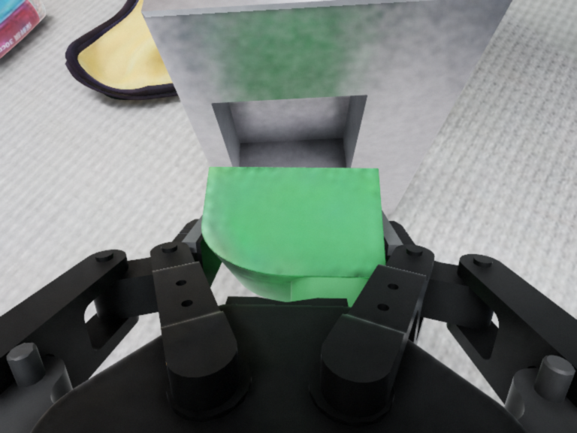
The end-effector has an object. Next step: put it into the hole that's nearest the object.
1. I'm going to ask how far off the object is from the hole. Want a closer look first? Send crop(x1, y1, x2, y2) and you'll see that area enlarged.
crop(90, 0, 450, 360)
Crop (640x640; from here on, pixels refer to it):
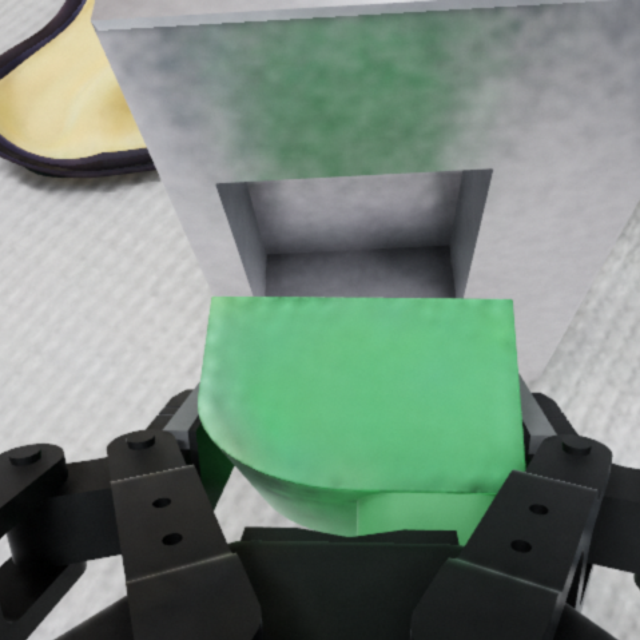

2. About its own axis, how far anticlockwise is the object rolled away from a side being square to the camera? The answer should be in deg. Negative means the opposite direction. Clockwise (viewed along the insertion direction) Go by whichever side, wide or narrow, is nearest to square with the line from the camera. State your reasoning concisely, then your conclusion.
Across its leading end, its midline runs from (242, 358) to (486, 361)
Square to the camera, that would run from (241, 356) to (486, 362)
So it's rolled about 2° anticlockwise
Answer: 2

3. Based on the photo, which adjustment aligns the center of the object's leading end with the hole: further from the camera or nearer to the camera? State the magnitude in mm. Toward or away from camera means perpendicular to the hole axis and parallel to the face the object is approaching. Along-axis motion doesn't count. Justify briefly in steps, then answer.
Leading end at (363, 359), hole at (358, 262)
Gap along the axis ≈ 29.7 mm
Pushed straight in, it lands at (359, 264)
Its miss has a component of 2.2 px further from the camera
Scale that way ≈ 2.19 px/mm
Offset = 2.2 / 2.19 = 1.0 mm
Answer: Nearer, 1.0 mm

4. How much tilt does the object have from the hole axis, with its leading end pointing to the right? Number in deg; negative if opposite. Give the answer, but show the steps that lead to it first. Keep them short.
Leading end at (363, 359)
30 mm back along its center line: (360, 475)
If it were straight, that would be at (368, 473)
The difference has a component of 8.3 px to the left
At about 4.24 px/mm, that's 8.3 / 4.24 = 2.0 mm
Its back end leans asin(2.0 / 30) = 4° that way, so its leading end points to the right
Answer: 4

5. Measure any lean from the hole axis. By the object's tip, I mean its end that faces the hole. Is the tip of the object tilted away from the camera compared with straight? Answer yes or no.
no
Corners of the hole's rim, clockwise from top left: (215, 183), (493, 168), (458, 317), (263, 327)
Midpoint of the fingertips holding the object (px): (362, 409)
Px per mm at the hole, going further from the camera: 2.2
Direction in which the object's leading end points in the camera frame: [0.03, -0.93, 0.37]
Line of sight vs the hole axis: 54°
